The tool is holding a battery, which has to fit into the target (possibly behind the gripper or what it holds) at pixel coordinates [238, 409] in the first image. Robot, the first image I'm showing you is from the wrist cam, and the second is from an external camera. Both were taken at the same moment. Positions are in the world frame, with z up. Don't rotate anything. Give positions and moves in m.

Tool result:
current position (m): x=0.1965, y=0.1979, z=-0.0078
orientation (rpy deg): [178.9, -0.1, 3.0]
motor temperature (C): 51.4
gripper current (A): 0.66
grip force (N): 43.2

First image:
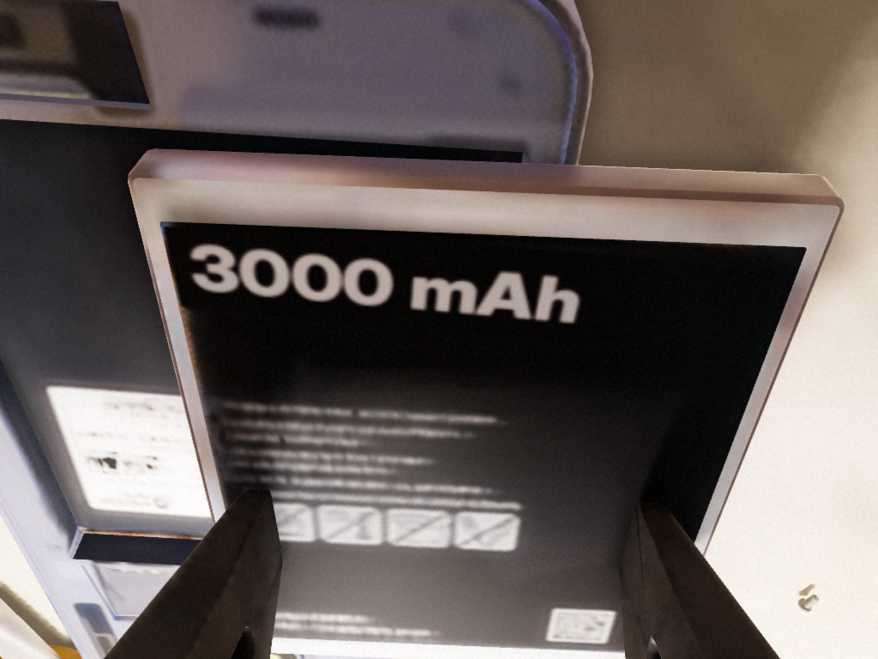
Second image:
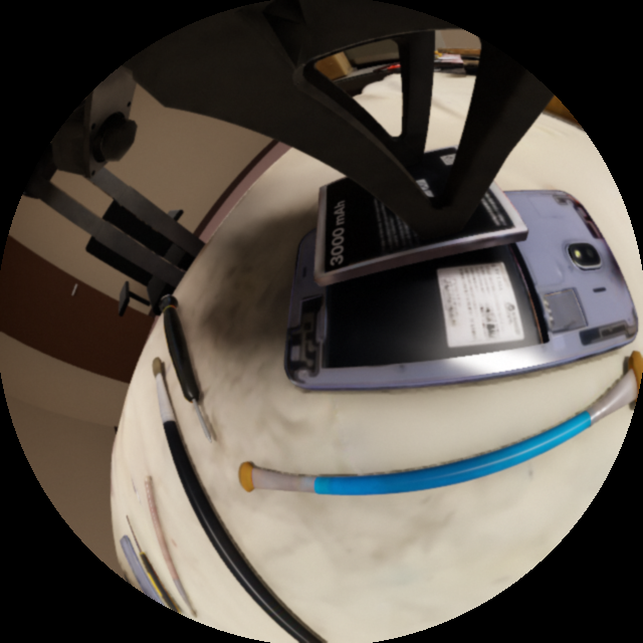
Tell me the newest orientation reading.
[178.9, -0.1, 3.0]

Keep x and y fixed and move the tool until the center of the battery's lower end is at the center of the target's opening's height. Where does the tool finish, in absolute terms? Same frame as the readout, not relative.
x=0.1965, y=0.1979, z=-0.0148
